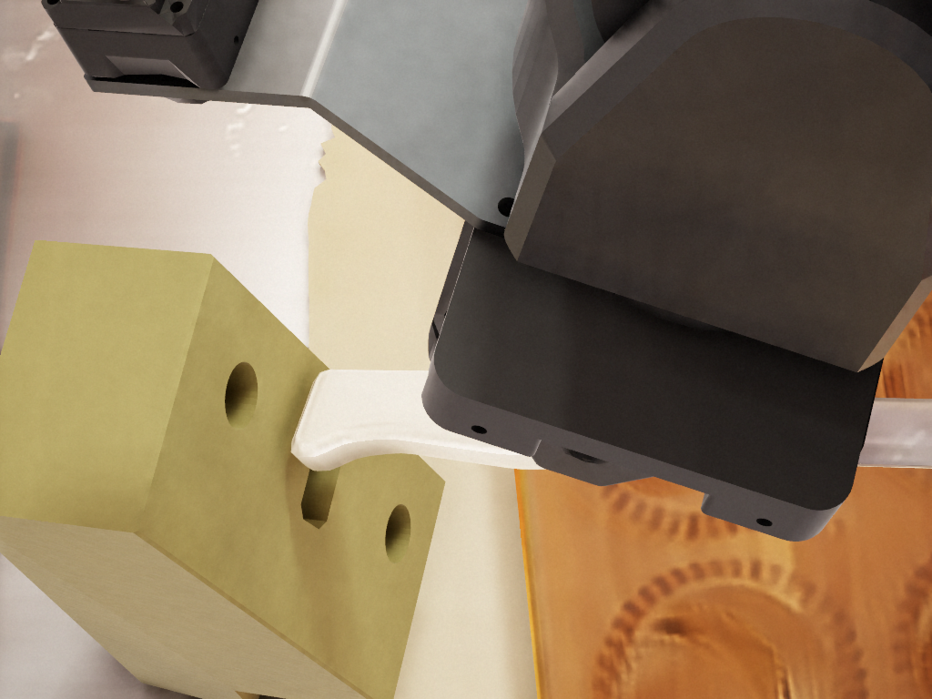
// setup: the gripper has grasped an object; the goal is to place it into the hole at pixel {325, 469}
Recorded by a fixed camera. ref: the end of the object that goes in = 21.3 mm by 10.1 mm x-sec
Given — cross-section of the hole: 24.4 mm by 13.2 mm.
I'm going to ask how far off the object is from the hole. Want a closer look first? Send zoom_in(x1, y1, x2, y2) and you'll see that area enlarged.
zoom_in(170, 230, 500, 560)
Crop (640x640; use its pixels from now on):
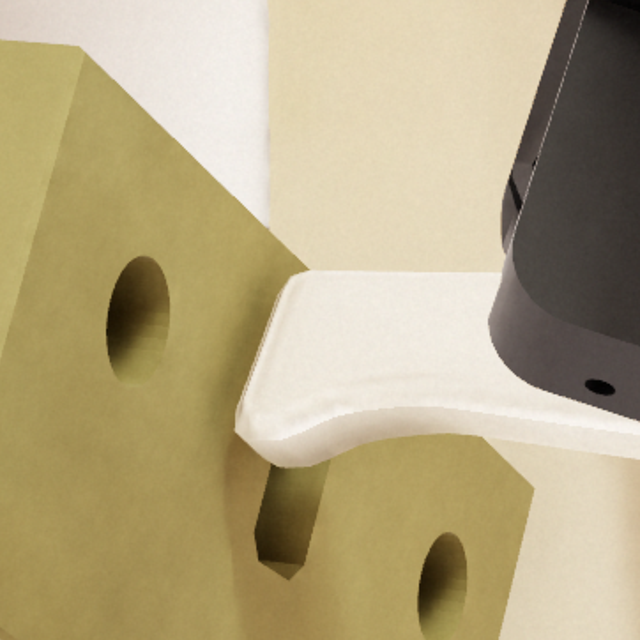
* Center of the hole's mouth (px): (300, 464)
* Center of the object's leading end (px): (270, 366)
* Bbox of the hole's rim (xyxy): [254, 351, 345, 578]
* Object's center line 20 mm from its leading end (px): (436, 373)
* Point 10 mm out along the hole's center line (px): (385, 474)
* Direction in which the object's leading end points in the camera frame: [-0.87, -0.02, 0.49]
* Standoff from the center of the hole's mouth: 1.8 mm
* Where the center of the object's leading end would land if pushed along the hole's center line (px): (255, 365)
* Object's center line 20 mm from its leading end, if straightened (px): (445, 385)
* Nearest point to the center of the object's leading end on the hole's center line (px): (315, 466)
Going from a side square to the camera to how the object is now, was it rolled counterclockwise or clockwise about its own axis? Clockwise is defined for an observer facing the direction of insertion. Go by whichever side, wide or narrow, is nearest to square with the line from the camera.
Clockwise
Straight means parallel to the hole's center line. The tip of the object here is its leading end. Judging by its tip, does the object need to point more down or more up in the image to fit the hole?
up
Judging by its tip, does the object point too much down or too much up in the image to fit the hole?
down
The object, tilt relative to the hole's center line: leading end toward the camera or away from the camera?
Away
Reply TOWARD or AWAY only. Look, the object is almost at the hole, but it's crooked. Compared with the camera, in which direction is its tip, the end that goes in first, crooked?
AWAY
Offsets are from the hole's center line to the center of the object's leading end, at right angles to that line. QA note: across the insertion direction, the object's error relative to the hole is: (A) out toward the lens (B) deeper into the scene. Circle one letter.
A
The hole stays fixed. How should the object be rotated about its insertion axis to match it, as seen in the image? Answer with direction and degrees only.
counterclockwise 10 degrees
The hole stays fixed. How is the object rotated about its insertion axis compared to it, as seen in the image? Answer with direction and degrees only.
clockwise 10 degrees
